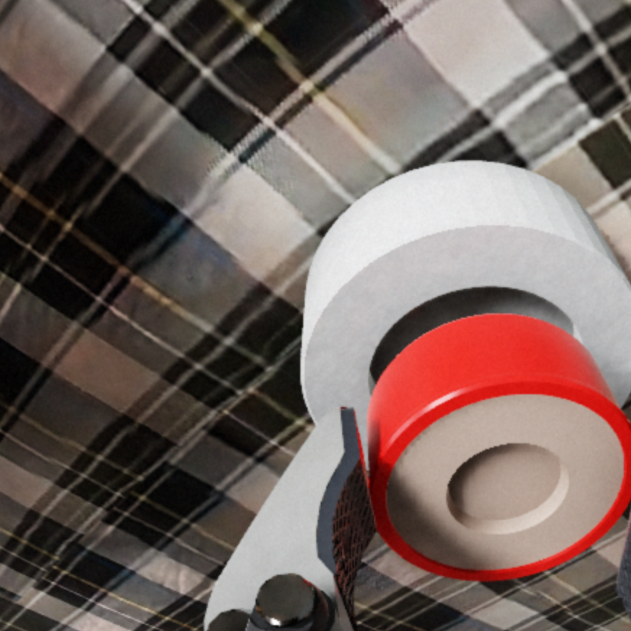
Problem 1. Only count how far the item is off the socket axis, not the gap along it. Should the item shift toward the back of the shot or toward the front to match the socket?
Toward the back

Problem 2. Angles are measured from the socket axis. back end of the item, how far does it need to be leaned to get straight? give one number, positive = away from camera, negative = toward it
+7°

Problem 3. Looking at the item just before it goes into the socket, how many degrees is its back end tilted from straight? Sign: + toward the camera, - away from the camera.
+7°

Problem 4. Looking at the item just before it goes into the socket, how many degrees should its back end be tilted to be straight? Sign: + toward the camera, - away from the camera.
-7°
